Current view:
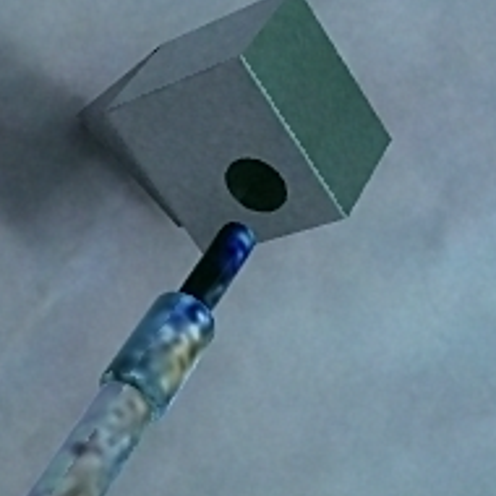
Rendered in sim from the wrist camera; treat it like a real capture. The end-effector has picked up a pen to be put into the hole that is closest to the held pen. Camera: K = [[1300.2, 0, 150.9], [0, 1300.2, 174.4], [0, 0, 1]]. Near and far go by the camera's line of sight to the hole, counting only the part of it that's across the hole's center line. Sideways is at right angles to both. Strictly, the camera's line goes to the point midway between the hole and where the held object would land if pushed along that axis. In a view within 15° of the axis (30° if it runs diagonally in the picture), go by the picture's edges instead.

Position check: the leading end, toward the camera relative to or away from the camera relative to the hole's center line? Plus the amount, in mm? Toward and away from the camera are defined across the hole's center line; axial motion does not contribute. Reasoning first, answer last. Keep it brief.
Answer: Leading end at [240, 234], hole at [255, 185]
Gap along the axis ≈ 14.6 mm
Pushed straight in, it lands at [274, 181]
Its miss has a component of 14.3 px toward the camera
Scale that way ≈ 4.44 px/mm
Offset = 14.3 / 4.44 = 3.2 mm
=> Toward, 3.2 mm

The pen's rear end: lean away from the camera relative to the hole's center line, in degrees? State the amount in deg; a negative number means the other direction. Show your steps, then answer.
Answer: Leading end at [240, 234]
50 mm back along its center line: [83, 469]
If it were straight, that would be at [89, 465]
The difference has a component of 6.8 px away from the camera
At about 4.23 px/mm, that's 6.8 / 4.23 = 1.6 mm
Its rear end leans asin(1.6 / 50) = 2° that way, so its leading end points toward the camera
=> 2

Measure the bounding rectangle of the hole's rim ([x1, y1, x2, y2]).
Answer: [224, 157, 287, 212]

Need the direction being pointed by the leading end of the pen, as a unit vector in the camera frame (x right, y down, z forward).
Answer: [0.45, -0.58, 0.68]

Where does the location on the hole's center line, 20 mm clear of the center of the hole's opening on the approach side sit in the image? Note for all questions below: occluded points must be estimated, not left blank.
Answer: [206, 259]

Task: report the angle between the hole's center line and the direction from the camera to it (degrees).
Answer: 43°

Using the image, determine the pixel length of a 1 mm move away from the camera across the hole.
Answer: 4.4

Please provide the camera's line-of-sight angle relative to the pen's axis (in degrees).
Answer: 47°

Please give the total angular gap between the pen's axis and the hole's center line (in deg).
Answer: 2°
